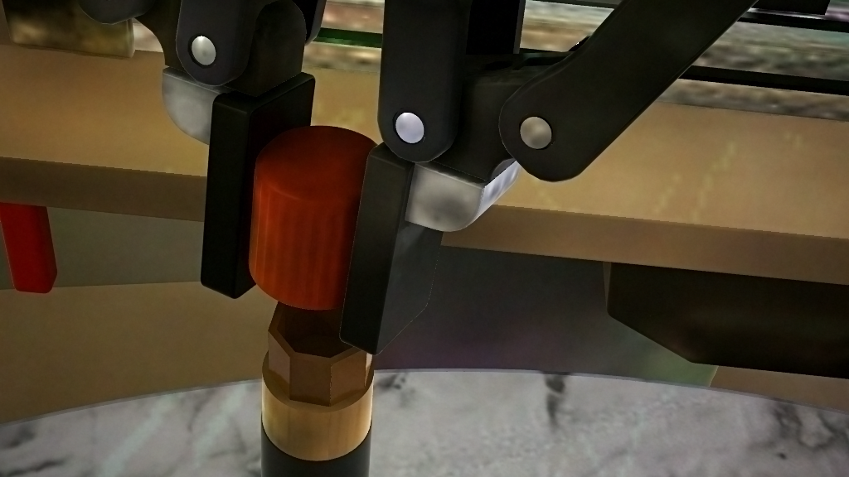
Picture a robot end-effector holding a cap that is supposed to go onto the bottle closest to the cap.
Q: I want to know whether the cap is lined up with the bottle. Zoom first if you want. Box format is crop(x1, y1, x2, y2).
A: crop(120, 100, 420, 400)
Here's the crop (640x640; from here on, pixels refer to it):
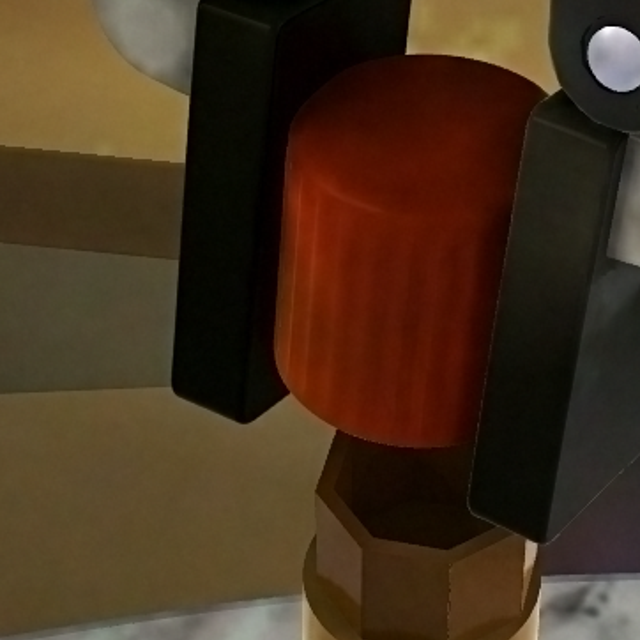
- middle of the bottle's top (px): (429, 476)
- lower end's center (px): (414, 351)
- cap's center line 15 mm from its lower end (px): (422, 204)
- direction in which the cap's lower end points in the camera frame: [-0.10, 0.77, 0.62]
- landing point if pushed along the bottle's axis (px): (412, 431)
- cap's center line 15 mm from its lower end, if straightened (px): (417, 213)

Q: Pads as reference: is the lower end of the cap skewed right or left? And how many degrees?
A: 1° left

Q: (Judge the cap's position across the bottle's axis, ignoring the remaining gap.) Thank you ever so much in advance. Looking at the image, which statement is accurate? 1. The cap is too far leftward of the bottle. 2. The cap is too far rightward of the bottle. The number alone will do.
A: 1

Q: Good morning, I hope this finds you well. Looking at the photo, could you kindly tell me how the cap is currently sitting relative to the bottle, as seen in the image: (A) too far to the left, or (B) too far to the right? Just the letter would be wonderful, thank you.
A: A

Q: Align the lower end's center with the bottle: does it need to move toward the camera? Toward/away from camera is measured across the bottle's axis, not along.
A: yes

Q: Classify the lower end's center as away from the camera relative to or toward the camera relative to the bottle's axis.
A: away

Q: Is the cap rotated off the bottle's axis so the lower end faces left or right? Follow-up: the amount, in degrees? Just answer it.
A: 2° left

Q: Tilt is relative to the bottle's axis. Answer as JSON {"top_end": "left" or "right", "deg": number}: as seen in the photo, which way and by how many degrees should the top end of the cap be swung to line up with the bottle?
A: {"top_end": "left", "deg": 2}

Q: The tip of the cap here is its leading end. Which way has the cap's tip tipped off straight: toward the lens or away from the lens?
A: Toward the lens, by 4°.

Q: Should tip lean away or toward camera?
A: away
